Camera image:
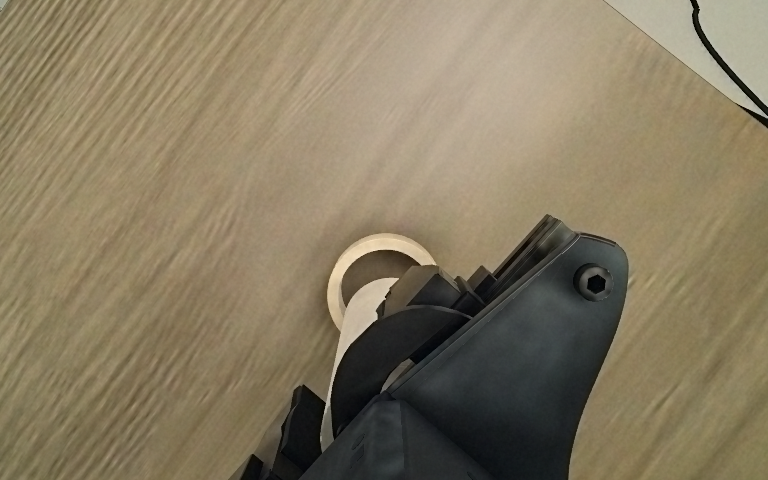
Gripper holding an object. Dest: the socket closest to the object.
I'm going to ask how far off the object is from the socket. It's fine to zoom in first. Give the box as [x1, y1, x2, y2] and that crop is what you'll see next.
[270, 190, 480, 400]
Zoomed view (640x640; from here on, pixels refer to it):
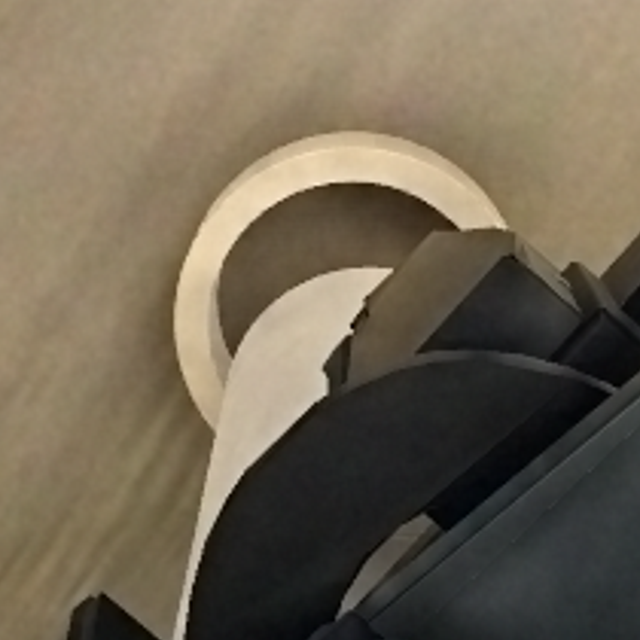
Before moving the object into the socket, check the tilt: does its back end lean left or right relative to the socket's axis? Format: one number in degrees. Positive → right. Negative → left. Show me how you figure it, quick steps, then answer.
Leading end at (369, 409)
50 mm back along its center line: (375, 562)
If it were straight, that would be at (368, 559)
The difference has a component of 7.7 px right
At about 12.67 px/mm, that's 7.7 / 12.67 = 0.6 mm
Its back end leans asin(0.6 / 50) = 1° that way, so its leading end points left
Answer: 1
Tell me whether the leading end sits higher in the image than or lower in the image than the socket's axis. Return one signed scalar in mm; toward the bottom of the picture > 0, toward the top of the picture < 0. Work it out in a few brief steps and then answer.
Leading end at (369, 409), socket at (351, 323)
Gap along the axis ≈ 33.1 mm
Pushed straight in, it lands at (369, 340)
Its miss has a component of 16.8 px toward the bottom of the picture
Scale that way ≈ 8.59 px/mm
Offset = 16.8 / 8.59 = 2.0 mm
Answer: 2.0
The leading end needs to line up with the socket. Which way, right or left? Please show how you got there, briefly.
Leading end at (369, 409), socket at (351, 323)
Gap along the axis ≈ 33.1 mm
Pushed straight in, it lands at (369, 340)
Its miss has a component of 17.6 px right
Scale that way ≈ 8.75 px/mm
Offset = 17.6 / 8.75 = 2.0 mm
Answer: Left
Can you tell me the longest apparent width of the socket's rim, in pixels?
287
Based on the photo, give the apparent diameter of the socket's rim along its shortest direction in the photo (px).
279
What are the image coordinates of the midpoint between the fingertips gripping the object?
(332, 543)
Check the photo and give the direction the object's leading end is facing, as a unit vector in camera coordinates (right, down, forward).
[0.00, -0.13, 0.99]
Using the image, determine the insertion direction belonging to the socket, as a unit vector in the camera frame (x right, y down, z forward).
[0.01, -0.13, 0.99]
